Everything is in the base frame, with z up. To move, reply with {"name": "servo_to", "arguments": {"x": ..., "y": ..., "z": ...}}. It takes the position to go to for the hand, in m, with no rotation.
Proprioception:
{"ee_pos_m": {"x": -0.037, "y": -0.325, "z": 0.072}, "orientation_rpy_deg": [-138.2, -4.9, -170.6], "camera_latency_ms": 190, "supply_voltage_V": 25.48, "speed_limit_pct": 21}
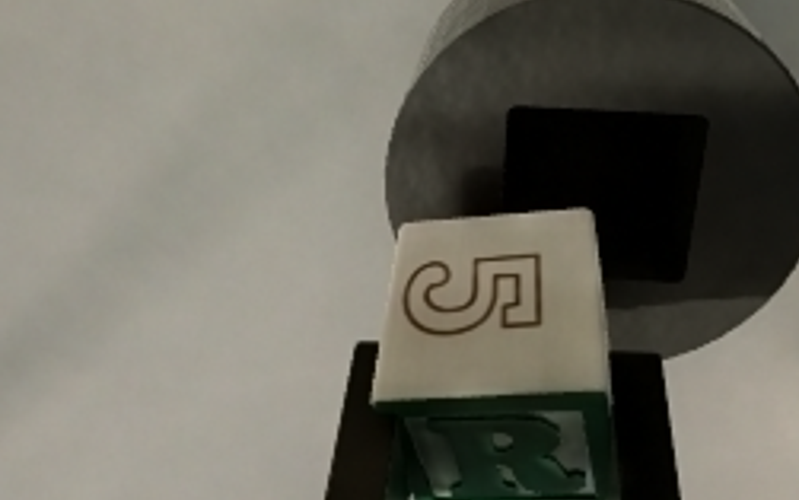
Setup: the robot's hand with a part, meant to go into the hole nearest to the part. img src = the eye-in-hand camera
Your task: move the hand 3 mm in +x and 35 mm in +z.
{"name": "servo_to", "arguments": {"x": -0.034, "y": -0.325, "z": 0.107}}
